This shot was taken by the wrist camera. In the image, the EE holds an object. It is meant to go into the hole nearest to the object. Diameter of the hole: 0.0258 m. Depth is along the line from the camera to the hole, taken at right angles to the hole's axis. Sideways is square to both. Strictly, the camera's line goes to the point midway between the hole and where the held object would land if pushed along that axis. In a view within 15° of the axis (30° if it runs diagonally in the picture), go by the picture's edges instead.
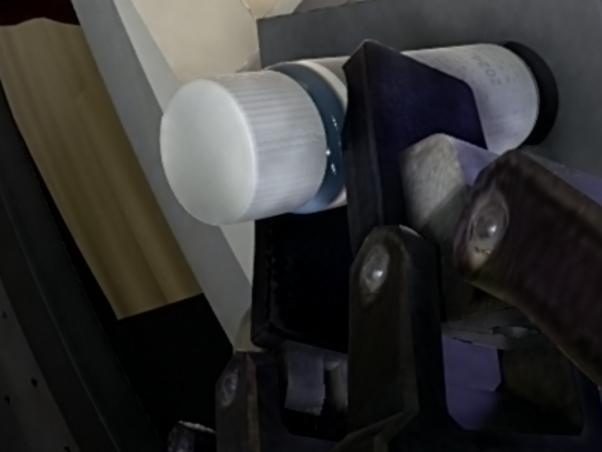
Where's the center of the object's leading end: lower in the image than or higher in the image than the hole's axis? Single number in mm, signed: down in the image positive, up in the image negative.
-0.5
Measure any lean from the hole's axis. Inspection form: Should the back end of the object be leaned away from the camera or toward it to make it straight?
The back end should be leaned 6.2° toward the camera.
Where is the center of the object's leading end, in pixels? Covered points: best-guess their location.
(492, 98)
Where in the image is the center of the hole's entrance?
(502, 98)
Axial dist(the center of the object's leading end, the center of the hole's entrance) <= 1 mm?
no
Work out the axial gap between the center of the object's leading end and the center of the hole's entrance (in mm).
4.9
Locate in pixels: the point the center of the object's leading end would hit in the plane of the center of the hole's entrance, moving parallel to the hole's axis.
(502, 96)
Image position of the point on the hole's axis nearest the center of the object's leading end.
(493, 101)
